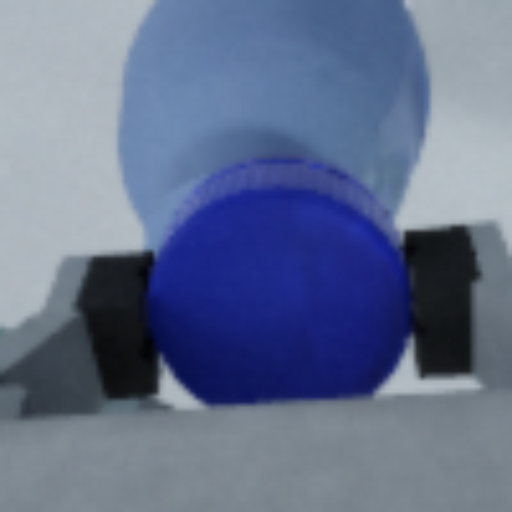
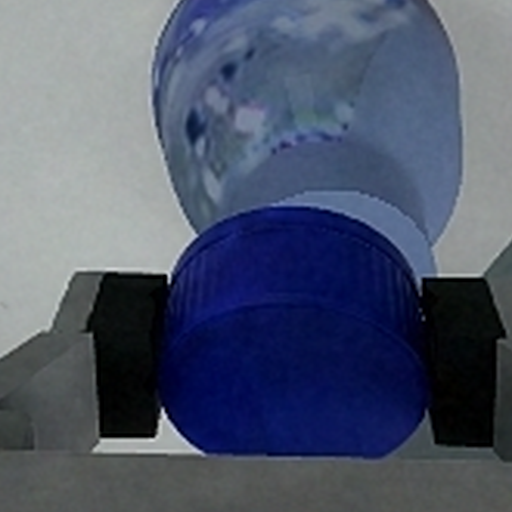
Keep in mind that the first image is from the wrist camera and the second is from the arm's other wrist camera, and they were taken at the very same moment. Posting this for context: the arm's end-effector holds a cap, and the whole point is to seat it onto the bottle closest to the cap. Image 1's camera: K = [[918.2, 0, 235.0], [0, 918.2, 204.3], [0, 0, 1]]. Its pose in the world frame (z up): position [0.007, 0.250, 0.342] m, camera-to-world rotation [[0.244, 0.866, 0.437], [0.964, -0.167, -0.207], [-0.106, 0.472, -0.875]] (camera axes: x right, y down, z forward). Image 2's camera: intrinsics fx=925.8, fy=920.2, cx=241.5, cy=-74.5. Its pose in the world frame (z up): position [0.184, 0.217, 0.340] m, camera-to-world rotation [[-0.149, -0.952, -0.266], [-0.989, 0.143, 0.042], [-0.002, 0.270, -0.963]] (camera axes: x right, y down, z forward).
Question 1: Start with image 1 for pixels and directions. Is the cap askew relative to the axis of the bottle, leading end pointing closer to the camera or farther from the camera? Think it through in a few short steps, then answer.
Leading end at (281, 270)
10 mm back along its center line: (279, 294)
If it were straight, that would be at (277, 304)
The difference has a component of 9.8 px closer to the camera
At about 5.3 px/mm, that's 9.8 / 5.3 = 1.8 mm
Its back end leans asin(1.8 / 10) = 10° that way, so its leading end points farther from the camera
Answer: farther

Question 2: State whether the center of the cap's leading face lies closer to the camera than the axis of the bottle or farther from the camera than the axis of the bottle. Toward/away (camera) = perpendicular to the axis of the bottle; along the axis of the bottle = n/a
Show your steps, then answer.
Image 1: leading end at (281, 270), bottle at (242, 261)
Image 2: leading end at (293, 299), bottle at (334, 279)
Let g be the gap along the axis, d the offset away from image 1's camera, and s the offset to the right in image 1
s ≈ 6.7 mm
In image 1 it looks 0.3 mm out along the axis: 0.53 g + 0.84 d - 0.03 s = 0.3
In image 2 it looks 2.2 mm out along the axis: 0.6 g - 0.75 d - 0.29 s = 2.2
Solving: g = 4.3 mm, d = -2.1 mm
Answer: closer
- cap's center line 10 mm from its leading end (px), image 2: (293, 351)
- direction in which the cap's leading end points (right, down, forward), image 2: [0.04, -0.44, 0.90]
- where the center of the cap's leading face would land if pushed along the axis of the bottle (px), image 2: (291, 282)
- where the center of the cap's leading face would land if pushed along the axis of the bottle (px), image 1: (283, 256)
